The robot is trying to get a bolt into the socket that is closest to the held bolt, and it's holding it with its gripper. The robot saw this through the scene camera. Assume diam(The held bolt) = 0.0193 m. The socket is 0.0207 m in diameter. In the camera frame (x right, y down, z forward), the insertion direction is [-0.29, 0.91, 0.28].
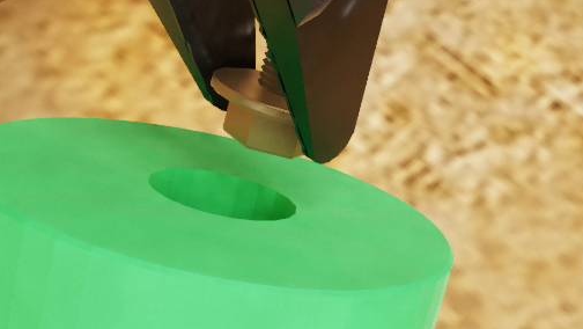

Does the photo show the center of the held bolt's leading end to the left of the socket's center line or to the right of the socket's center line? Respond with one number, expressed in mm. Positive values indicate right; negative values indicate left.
4
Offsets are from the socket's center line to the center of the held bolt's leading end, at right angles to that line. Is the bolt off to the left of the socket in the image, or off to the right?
It's off to the right.
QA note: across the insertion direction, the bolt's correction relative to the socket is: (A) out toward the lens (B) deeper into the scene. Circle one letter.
A
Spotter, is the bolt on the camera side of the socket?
No
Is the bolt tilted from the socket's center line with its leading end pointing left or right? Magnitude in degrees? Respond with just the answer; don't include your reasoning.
Left, 2°
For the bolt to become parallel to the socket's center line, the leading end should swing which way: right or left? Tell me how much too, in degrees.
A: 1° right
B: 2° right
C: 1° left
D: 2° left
B
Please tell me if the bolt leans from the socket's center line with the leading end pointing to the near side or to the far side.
Far side
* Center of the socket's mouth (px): [224, 193]
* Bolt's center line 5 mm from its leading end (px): [276, 110]
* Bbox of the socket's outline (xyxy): [148, 168, 296, 220]
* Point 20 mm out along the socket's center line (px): [253, 58]
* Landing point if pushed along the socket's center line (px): [256, 193]
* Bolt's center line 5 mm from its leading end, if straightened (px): [275, 110]
